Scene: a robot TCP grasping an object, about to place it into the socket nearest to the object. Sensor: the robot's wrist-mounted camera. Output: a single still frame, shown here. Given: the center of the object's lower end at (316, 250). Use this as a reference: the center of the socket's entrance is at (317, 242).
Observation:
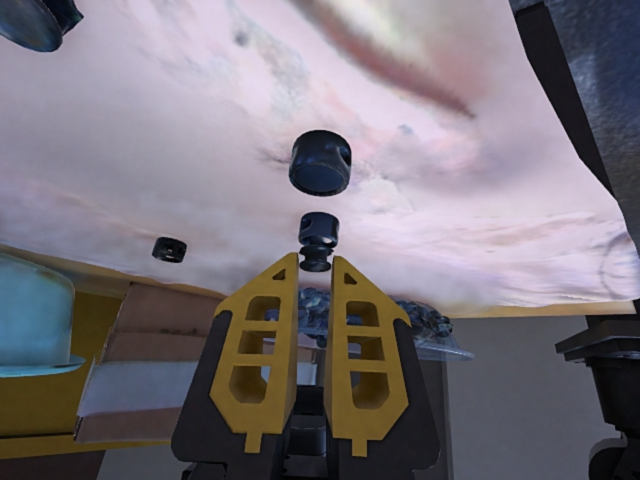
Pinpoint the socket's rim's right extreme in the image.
(334, 244)
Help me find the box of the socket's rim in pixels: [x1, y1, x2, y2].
[301, 236, 334, 248]
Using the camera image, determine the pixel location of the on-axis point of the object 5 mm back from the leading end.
(315, 261)
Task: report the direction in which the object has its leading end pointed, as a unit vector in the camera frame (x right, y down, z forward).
[0.04, -0.92, 0.39]
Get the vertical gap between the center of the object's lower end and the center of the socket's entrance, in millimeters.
2.2 mm
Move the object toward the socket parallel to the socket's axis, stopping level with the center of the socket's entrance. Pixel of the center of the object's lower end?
(316, 245)
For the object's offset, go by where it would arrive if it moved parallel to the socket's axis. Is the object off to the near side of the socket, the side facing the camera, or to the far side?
far
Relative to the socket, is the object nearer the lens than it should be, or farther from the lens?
Farther
